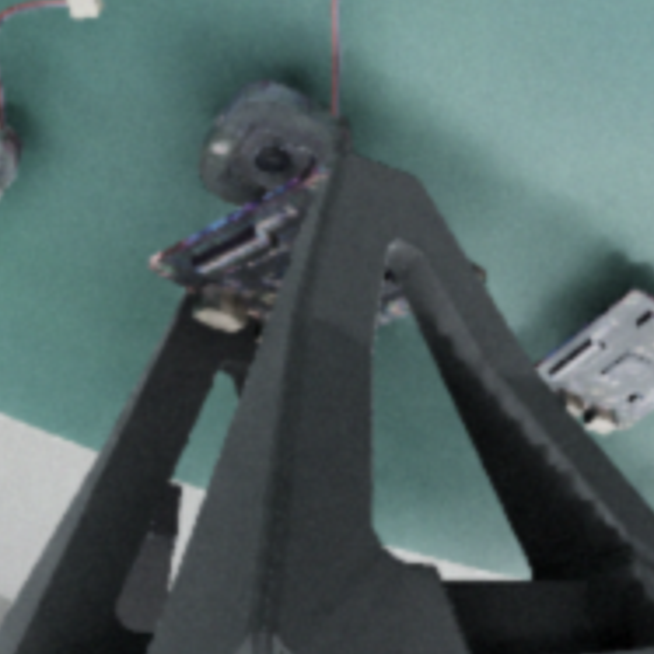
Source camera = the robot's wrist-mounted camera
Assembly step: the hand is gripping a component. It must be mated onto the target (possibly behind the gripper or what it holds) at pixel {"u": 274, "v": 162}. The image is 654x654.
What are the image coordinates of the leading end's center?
x=318, y=265

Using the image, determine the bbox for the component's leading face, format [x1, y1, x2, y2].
[146, 158, 490, 343]

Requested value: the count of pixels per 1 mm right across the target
5.6

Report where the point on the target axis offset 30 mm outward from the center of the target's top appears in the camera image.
x=268, y=287

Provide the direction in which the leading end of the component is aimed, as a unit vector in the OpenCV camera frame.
[0.02, -0.74, 0.67]

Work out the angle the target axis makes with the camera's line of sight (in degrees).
40°

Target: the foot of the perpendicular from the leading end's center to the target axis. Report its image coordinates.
x=268, y=274

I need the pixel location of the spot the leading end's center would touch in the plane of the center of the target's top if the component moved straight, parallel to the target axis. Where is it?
x=317, y=153

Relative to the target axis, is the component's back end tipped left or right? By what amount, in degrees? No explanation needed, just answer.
left, 2°

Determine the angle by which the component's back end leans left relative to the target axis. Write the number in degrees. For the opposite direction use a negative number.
2

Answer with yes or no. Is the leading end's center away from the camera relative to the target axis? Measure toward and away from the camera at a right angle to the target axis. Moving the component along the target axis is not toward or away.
no

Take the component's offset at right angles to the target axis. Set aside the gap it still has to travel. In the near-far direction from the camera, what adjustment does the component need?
Move it farther from the camera.

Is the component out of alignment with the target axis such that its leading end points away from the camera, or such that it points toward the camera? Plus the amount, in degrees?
toward, 12°
